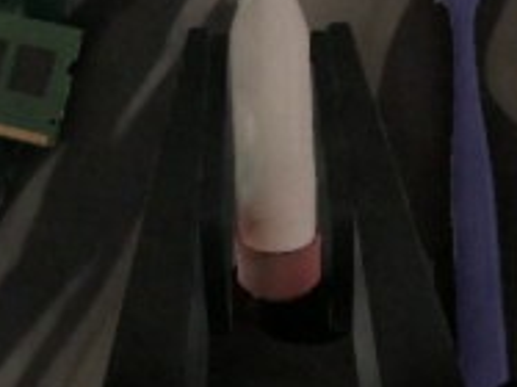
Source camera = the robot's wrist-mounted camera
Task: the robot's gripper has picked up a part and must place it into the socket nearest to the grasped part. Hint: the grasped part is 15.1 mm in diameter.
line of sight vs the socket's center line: 53°
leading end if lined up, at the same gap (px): [305, 300]

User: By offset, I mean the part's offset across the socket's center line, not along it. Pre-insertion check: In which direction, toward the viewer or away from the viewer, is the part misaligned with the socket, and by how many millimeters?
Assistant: Away from the viewer, 4.8 mm

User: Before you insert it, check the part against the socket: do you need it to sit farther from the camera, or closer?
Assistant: Closer

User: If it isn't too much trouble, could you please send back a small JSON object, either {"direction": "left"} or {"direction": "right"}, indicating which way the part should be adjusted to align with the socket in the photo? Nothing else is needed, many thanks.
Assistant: {"direction": "right"}

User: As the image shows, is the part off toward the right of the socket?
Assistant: No
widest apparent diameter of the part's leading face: 82 px
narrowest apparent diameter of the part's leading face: 44 px

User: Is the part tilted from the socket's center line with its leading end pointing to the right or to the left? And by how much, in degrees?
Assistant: 1° right
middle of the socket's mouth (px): [305, 304]
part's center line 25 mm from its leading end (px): [273, 145]

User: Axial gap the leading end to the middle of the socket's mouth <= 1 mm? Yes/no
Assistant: yes
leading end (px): [279, 282]
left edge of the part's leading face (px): [238, 282]
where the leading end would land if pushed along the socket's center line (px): [279, 285]

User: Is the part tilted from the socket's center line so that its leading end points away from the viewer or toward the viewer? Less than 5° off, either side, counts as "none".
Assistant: toward

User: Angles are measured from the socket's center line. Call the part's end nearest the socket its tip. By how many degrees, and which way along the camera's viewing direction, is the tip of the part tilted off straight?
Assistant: 7° toward the camera
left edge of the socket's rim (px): [249, 303]
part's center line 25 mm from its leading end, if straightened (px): [277, 152]
